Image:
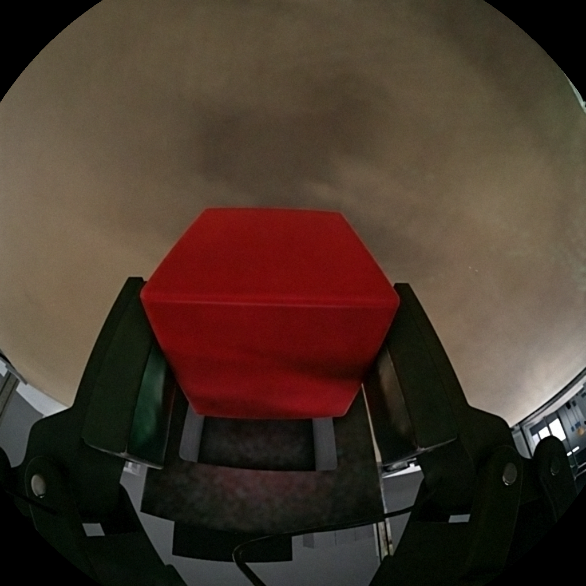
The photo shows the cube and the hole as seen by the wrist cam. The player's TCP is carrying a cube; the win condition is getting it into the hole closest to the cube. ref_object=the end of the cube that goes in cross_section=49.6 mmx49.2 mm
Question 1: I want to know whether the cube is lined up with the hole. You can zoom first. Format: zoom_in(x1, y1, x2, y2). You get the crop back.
zoom_in(110, 170, 460, 520)
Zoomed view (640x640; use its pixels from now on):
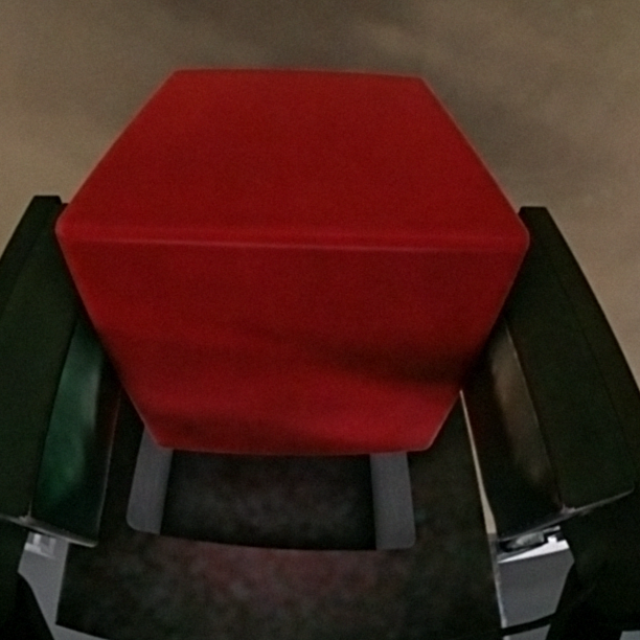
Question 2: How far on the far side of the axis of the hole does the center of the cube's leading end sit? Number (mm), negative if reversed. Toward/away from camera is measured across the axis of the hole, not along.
14.5
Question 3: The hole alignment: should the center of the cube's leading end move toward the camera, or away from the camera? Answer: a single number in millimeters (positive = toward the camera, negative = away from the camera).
14.5
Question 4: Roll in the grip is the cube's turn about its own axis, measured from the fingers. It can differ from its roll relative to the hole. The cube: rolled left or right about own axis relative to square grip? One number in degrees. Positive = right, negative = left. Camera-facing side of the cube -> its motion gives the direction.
-1
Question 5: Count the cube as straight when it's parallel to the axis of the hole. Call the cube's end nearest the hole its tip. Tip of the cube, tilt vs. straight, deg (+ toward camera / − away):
2°
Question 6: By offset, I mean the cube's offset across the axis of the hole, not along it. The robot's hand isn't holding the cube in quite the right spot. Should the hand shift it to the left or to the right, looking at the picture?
It should shift it to the left.
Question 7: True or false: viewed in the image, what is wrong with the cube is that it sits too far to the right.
True
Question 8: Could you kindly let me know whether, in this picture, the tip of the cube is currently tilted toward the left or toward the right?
The tip is tilted toward the right.
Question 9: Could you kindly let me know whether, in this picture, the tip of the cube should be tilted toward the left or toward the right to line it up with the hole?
The tip should be tilted toward the left.
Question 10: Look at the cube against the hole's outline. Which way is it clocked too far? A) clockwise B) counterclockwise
B
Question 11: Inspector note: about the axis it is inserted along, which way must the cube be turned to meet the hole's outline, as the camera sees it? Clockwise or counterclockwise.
clockwise
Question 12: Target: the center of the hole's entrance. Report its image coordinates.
[276, 420]
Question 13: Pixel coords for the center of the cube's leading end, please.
[292, 349]
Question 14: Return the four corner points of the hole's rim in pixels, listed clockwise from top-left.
[175, 307], [391, 327], [416, 547], [124, 527]
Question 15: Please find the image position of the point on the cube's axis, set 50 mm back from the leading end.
[294, 118]
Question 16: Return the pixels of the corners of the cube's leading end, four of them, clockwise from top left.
[195, 266], [391, 269], [430, 452], [155, 450]
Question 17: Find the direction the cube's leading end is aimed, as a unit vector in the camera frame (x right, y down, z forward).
[-0.07, 0.80, 0.60]
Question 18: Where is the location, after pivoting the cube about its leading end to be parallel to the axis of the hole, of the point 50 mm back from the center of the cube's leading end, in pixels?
[326, 127]
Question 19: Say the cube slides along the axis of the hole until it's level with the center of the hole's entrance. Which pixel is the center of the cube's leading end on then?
[290, 361]
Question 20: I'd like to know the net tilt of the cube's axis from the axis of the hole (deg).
6°
